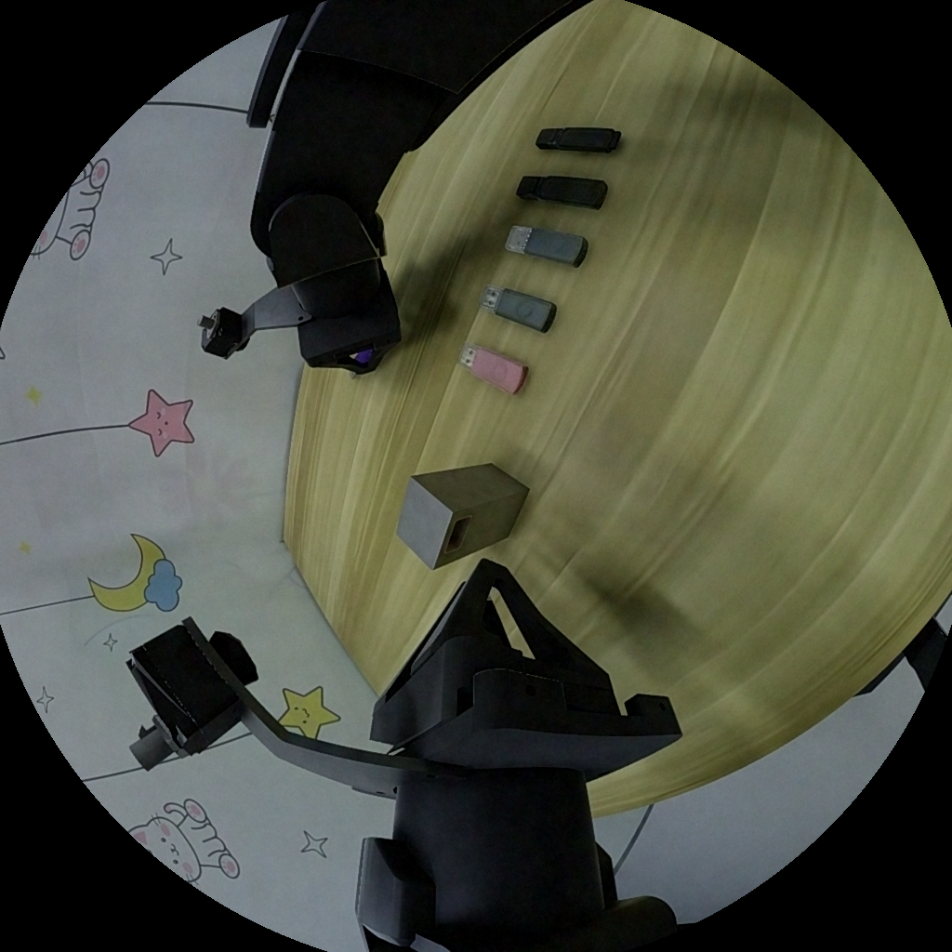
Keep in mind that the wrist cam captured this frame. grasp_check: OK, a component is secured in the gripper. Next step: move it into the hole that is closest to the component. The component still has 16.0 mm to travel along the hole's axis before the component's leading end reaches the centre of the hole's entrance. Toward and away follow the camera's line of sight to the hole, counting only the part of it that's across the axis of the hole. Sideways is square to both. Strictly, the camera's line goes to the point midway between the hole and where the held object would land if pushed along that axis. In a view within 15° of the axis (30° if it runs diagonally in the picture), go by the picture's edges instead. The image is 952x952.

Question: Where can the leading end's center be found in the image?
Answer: (481, 567)
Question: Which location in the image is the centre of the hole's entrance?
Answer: (458, 534)
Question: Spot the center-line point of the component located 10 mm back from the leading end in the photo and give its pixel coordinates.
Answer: (490, 582)
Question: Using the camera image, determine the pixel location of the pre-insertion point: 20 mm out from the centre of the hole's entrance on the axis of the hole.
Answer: (486, 559)
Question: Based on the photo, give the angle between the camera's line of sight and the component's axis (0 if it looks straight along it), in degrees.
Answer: 62
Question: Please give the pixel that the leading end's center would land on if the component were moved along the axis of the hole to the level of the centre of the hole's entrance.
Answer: (460, 548)
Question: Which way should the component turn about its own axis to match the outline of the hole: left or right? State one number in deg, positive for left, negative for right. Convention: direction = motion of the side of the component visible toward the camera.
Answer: 9
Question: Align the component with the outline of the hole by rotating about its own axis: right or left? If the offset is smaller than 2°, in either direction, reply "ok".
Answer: left
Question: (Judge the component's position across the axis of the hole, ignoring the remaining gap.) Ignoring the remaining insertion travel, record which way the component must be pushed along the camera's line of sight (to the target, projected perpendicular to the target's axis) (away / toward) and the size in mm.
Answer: Toward, 12.5 mm
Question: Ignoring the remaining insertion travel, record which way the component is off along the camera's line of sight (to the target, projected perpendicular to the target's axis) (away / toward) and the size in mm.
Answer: Away, 12.5 mm
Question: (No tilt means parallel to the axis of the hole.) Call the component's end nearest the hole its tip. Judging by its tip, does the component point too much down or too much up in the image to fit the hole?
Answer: up
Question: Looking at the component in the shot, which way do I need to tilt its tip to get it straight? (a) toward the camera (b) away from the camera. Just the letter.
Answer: a
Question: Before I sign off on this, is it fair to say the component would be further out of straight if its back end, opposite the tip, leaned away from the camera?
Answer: No
